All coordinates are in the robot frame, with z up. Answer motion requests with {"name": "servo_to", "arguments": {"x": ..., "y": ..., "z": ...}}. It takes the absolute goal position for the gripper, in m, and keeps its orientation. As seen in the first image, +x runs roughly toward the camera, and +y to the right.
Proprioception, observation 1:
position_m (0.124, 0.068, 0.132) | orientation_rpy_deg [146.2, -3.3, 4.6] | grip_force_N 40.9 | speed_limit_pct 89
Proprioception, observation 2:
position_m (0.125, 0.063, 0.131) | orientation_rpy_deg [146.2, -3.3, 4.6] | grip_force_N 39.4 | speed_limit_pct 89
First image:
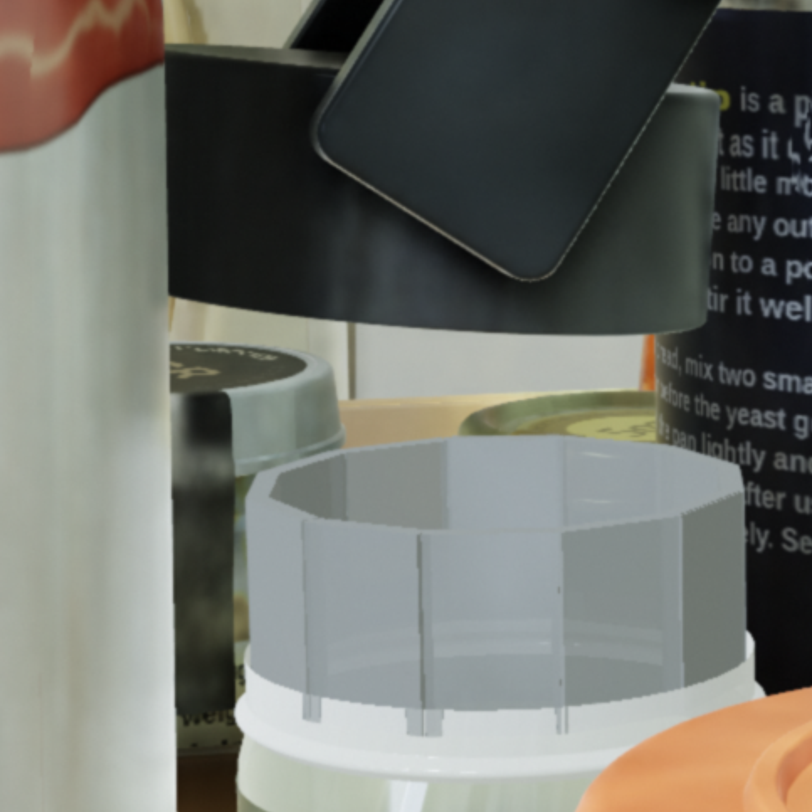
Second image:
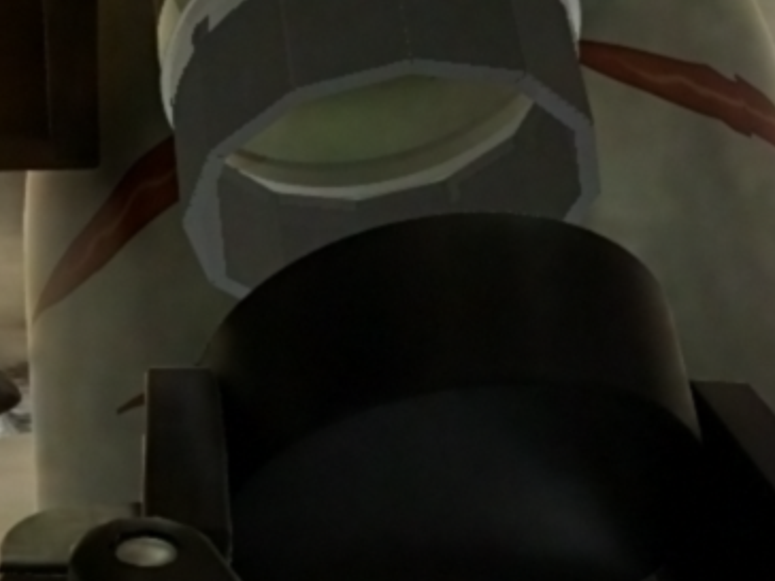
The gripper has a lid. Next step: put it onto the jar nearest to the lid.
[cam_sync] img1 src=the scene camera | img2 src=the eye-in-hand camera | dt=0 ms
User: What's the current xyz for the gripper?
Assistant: (0.125, 0.063, 0.131)

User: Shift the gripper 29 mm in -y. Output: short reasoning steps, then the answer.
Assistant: Now at (0.125, 0.063, 0.131)
Move by (0.000, -0.029, 0.000)
x: 0.125 + 0.000 = 0.125
y: 0.063 - 0.029 = 0.034
z: 0.131 + 0.000 = 0.131
Answer: {"name": "servo_to", "arguments": {"x": 0.125, "y": 0.034, "z": 0.131}}

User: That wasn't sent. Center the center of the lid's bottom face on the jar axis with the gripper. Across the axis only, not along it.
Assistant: {"name": "servo_to", "arguments": {"x": 0.122, "y": 0.070, "z": 0.131}}

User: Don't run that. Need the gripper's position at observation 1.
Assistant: (0.124, 0.068, 0.132)
